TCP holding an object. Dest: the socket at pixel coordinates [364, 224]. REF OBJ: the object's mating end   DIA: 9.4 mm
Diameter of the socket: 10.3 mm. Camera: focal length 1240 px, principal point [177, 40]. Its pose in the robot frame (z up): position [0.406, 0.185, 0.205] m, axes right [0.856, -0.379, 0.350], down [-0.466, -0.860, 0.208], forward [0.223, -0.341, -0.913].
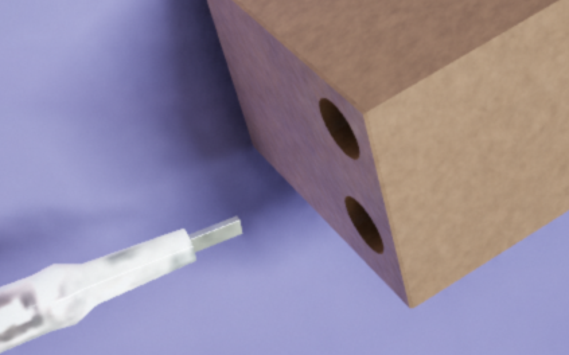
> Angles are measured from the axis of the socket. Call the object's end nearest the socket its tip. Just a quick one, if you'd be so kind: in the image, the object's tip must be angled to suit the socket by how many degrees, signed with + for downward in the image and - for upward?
-9°
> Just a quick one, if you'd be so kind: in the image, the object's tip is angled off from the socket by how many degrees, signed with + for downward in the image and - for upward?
+9°
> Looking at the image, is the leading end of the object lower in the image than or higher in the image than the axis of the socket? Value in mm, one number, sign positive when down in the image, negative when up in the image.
-10
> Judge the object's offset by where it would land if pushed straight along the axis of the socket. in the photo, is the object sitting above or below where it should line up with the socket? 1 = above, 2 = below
1
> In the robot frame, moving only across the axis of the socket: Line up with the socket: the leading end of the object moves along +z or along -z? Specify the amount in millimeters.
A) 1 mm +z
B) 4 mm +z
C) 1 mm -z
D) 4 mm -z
B
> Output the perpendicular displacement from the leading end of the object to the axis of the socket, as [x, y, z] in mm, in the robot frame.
[0.0, -8.6, 4.5]
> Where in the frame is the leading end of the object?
[240, 224]
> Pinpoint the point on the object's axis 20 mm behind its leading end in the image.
[118, 272]
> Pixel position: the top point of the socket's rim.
[346, 196]
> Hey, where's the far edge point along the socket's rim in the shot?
[355, 228]
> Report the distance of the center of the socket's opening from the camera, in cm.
19.7 cm
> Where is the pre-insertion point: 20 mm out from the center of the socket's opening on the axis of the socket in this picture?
[255, 290]
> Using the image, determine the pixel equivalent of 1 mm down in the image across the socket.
6.6
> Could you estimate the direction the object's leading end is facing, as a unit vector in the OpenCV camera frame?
[0.92, -0.33, 0.19]
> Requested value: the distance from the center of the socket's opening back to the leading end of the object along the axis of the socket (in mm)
17
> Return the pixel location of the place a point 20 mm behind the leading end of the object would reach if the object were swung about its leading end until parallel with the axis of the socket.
[127, 291]
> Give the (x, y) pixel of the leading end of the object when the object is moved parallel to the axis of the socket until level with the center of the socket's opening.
[331, 170]
